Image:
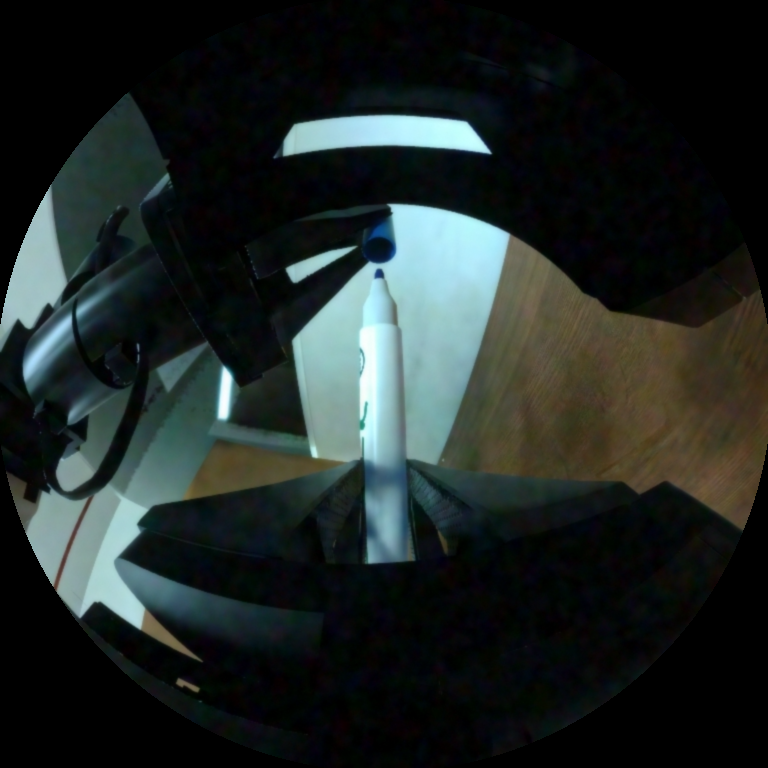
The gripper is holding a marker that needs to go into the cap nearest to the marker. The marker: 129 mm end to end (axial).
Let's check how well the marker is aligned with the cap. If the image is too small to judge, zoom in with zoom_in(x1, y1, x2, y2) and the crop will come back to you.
zoom_in(340, 230, 450, 340)
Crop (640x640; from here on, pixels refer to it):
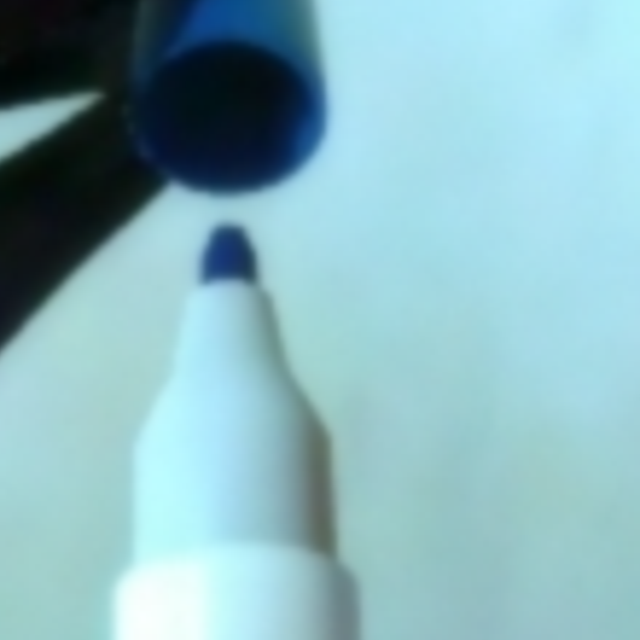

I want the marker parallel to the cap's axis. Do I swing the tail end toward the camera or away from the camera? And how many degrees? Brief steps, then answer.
If it were straight, the marker would be seen about 34° from end-on
It's seen about 56° from end-on
Its tail end leans 56 - 34 = 22° away from the camera, so its leading end points toward the camera
So: Toward, 22°

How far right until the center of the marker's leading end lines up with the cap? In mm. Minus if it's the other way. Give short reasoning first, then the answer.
Leading end at (228, 225), cap at (227, 116)
Gap along the axis ≈ 14.5 mm
Pushed straight in, it lands at (229, 122)
Its miss has a component of 1.5 px right
Scale that way ≈ 13.12 px/mm
Offset = 1.5 / 13.12 = 0.1 mm
So: -0.1

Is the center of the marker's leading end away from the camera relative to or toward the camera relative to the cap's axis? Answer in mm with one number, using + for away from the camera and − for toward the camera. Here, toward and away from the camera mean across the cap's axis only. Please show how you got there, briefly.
Leading end at (228, 225), cap at (227, 116)
Gap along the axis ≈ 14.5 mm
Pushed straight in, it lands at (229, 122)
Its miss has a component of 6.3 px away from the camera
Scale that way ≈ 10.86 px/mm
Offset = 6.3 / 10.86 = 0.6 mm
So: 0.6

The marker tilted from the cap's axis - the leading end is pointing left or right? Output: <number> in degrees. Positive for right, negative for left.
-1

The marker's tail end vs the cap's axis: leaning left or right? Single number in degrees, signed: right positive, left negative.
1
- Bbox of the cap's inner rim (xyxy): [139, 41, 315, 188]
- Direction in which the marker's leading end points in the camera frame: [-0.03, -0.99, 0.16]
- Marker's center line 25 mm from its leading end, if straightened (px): (226, 464)
